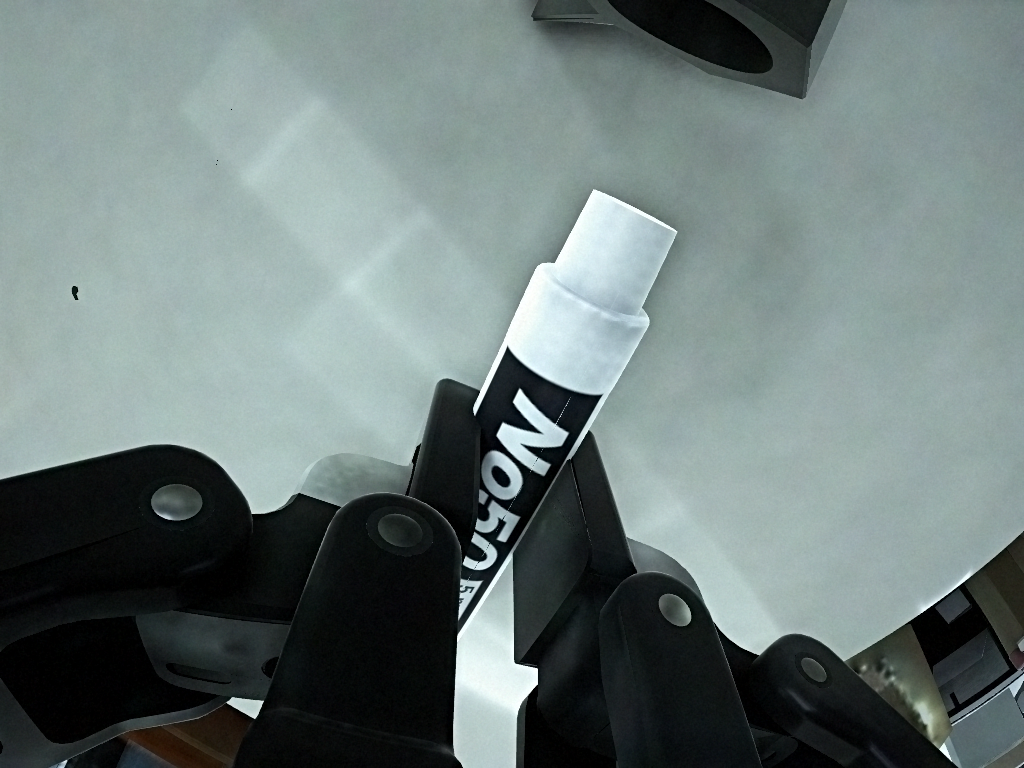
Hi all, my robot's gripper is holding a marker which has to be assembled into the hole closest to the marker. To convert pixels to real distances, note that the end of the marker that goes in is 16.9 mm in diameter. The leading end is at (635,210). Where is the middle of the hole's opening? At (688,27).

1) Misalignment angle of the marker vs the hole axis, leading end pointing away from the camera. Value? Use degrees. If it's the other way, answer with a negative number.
0

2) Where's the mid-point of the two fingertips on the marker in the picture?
(499,451)

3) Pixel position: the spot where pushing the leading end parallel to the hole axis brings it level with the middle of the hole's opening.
(713,48)

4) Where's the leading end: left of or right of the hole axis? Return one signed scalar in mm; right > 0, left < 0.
3.9

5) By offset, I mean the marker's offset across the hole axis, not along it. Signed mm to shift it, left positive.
3.9 mm

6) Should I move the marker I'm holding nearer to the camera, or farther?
I should move it nearer.

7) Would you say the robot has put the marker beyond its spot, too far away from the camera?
Yes

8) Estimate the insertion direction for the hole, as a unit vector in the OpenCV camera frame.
[0.38, -0.81, -0.45]

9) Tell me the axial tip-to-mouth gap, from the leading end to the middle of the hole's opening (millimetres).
24.2 mm
